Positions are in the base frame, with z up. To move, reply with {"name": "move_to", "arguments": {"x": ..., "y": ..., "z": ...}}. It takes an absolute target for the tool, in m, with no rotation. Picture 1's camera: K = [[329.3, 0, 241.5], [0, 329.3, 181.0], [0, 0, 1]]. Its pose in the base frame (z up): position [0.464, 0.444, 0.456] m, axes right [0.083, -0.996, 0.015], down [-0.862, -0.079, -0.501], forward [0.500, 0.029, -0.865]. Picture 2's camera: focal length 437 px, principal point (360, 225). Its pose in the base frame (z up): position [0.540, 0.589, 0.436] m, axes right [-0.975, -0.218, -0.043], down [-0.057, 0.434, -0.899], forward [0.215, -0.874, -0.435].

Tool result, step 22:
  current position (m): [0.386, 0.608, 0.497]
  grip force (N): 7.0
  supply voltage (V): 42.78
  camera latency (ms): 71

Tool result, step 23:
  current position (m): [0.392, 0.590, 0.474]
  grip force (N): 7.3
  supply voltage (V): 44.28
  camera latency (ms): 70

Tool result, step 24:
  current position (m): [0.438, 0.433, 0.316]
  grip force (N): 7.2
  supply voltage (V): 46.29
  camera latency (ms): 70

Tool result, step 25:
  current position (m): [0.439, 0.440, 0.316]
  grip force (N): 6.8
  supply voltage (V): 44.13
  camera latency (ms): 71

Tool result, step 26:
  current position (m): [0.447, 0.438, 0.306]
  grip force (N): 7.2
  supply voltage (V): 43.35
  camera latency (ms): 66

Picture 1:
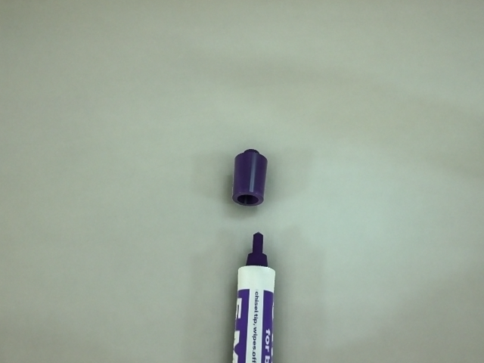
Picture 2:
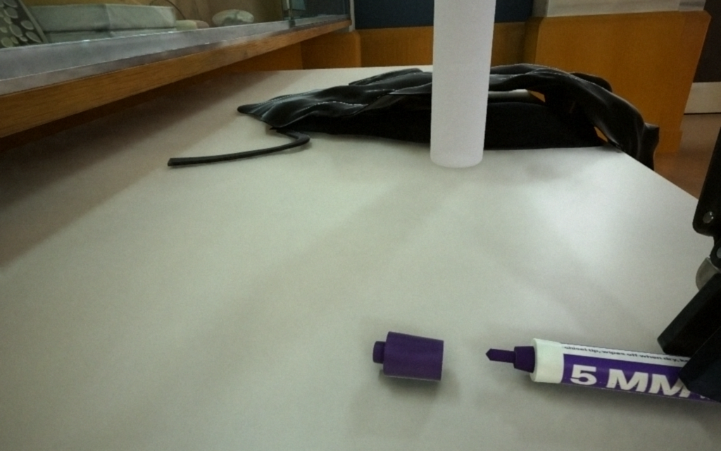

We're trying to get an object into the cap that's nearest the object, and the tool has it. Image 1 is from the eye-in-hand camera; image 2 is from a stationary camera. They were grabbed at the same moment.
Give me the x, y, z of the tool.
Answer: [0.447, 0.438, 0.306]
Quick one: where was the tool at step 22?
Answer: [0.386, 0.608, 0.497]
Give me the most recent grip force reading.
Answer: 7.2 N
